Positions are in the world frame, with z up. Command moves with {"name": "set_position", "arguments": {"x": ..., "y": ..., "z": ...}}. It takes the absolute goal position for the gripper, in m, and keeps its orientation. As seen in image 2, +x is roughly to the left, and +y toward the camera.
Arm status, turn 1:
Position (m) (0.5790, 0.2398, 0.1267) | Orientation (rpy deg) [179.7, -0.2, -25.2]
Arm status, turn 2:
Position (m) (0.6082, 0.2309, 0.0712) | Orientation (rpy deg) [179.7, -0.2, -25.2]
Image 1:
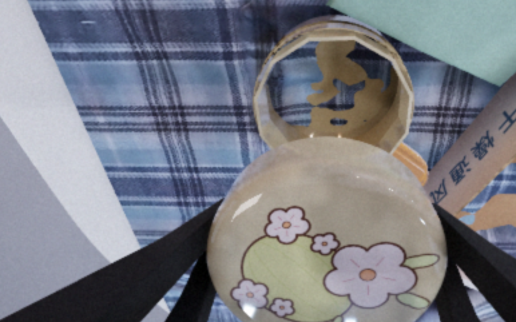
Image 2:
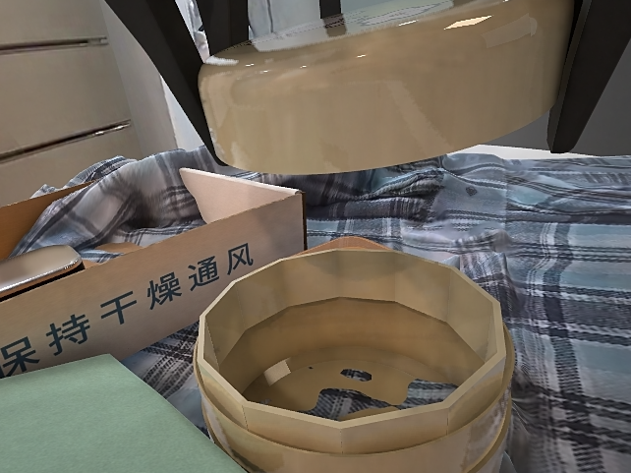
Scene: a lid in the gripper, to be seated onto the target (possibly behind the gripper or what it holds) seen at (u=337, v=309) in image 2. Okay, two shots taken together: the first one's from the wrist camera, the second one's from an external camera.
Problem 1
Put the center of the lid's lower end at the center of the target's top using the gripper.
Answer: {"name": "set_position", "arguments": {"x": 0.6206, "y": 0.2553, "z": 0.0316}}

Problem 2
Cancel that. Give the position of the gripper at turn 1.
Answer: (0.5790, 0.2398, 0.1267)
